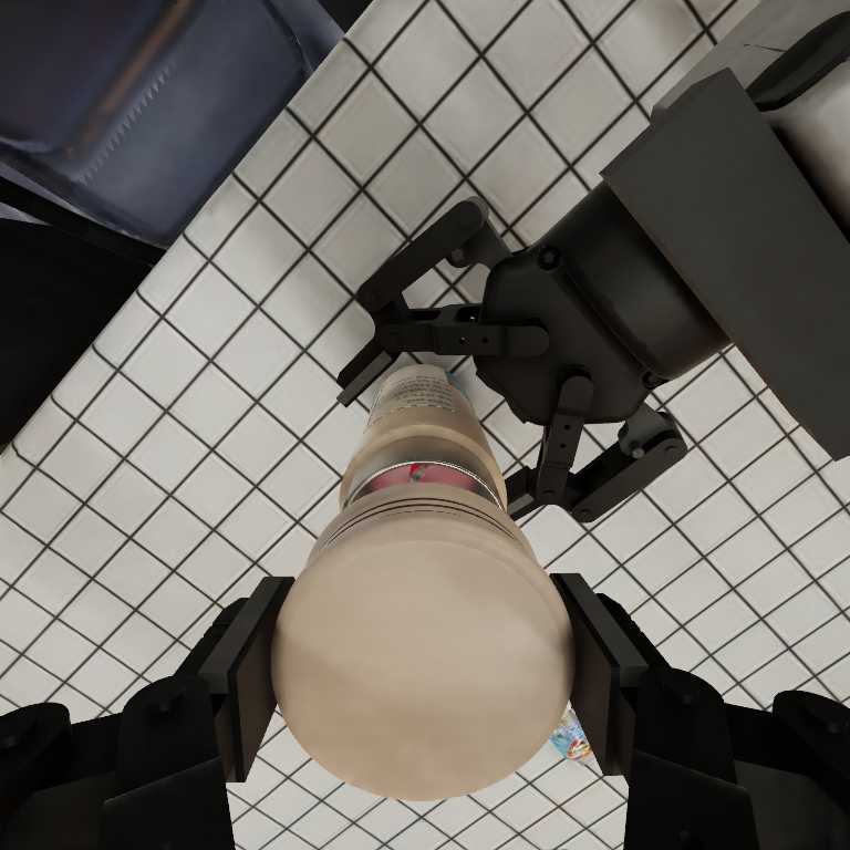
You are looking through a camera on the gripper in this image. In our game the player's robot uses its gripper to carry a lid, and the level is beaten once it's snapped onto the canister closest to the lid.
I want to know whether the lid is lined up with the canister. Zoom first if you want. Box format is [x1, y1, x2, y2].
[180, 360, 610, 790]
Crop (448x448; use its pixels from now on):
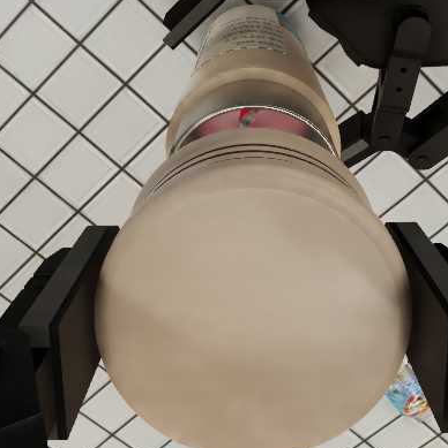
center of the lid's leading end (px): [252, 247]
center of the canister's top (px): [253, 187]
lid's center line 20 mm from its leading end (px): [253, 294]
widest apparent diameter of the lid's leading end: 250 px
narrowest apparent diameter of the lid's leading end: 231 px
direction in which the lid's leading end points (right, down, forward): [-0.02, -0.15, 0.99]
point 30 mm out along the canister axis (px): [254, 247]
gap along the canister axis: 28.9 mm
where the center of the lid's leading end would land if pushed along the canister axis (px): [252, 189]
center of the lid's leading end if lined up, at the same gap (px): [254, 245]
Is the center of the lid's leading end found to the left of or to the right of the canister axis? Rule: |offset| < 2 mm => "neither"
neither
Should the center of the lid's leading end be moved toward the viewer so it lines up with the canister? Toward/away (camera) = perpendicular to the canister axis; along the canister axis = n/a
yes
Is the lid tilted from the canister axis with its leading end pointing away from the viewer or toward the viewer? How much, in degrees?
8 degrees away
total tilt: 8 degrees
